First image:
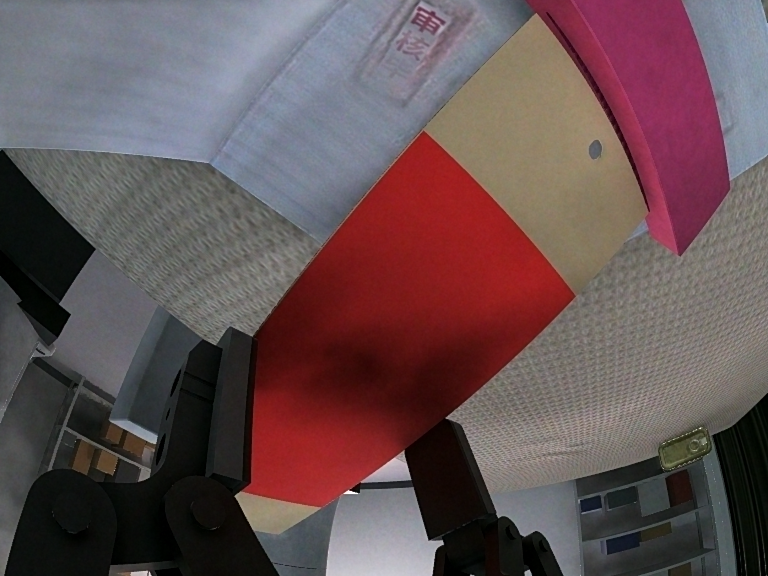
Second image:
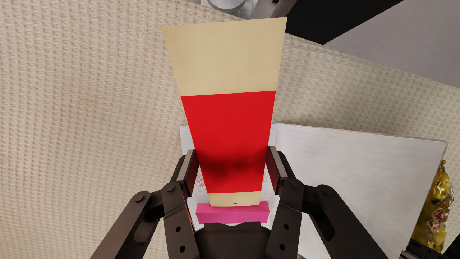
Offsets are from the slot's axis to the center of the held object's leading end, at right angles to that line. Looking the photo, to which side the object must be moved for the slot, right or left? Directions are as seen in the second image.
Left
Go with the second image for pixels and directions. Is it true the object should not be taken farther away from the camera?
No
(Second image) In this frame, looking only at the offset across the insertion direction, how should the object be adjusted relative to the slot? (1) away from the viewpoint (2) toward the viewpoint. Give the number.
1
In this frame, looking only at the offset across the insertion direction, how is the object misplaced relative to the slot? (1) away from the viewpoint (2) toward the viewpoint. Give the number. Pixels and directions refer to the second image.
2
